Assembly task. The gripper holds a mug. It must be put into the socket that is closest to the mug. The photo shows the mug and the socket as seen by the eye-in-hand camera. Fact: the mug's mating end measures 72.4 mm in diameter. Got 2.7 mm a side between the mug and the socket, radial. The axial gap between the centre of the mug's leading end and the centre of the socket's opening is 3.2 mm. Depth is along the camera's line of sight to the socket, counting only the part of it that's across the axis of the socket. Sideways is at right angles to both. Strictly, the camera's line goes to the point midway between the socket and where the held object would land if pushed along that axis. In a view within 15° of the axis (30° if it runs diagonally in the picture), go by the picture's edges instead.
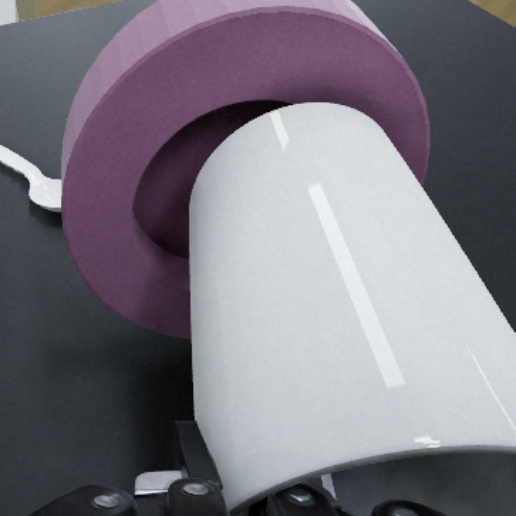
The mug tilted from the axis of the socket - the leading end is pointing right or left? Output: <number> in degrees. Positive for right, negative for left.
+4
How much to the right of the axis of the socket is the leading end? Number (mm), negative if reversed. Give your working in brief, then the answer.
Leading end at (287, 196), socket at (238, 210)
Gap along the axis ≈ 3.2 mm
Pushed straight in, it lands at (285, 191)
Its miss has a component of 50.5 px right
Scale that way ≈ 3.0 px/mm
Offset = 50.5 / 3.0 = 16.8 mm
Final answer: +16.8
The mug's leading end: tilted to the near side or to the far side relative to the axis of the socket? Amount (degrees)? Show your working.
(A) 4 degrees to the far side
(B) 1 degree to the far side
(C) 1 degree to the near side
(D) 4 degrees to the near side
If it were straight, the mug would be seen about 36° from end-on
It's seen about 40° from end-on
Its tail end leans 40 - 36 = 4° to the far side, so its leading end points to the near side
Final answer: D
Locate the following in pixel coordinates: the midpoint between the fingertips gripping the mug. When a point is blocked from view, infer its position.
(206, 456)
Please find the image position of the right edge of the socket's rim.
(349, 159)
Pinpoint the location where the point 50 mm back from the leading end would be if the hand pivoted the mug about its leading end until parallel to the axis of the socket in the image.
(326, 287)
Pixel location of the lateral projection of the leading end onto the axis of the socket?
(240, 215)
